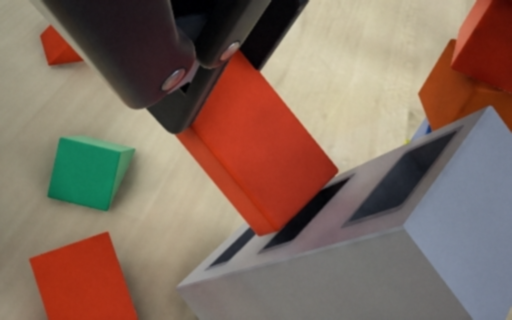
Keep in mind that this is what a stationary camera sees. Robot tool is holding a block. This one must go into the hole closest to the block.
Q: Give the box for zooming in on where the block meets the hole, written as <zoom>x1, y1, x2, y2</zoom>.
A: <zoom>150, 30, 410, 290</zoom>
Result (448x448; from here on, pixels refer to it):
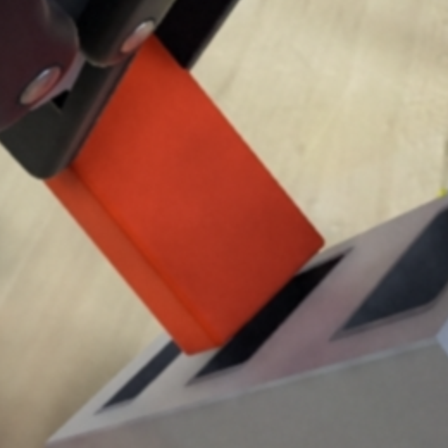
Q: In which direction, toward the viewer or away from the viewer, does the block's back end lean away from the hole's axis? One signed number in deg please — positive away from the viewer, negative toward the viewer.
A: 1
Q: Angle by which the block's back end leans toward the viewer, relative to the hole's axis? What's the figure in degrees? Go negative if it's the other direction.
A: -1
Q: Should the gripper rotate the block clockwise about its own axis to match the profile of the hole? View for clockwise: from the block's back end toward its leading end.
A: No
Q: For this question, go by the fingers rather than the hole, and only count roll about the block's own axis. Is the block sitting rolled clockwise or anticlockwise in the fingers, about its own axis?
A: Clockwise
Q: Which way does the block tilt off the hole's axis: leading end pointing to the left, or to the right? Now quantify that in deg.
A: Right, 2 degrees
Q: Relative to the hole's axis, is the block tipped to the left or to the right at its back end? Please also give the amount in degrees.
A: Left, 2 degrees
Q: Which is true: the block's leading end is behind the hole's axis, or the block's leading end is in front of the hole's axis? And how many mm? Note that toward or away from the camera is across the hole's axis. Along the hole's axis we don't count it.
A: 0.0 mm
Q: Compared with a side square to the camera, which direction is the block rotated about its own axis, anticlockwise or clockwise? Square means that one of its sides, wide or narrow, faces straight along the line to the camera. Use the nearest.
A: Anticlockwise
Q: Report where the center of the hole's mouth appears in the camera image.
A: [270, 315]
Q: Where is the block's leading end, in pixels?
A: [258, 300]
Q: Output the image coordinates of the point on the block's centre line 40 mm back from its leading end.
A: [115, 124]
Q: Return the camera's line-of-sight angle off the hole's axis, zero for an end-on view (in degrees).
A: 78 degrees
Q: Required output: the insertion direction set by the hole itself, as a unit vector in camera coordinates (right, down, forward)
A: [0.61, 0.79, 0.06]
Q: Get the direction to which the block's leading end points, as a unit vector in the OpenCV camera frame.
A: [0.63, 0.77, 0.04]
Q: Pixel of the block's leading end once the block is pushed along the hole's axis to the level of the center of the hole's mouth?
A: [270, 315]
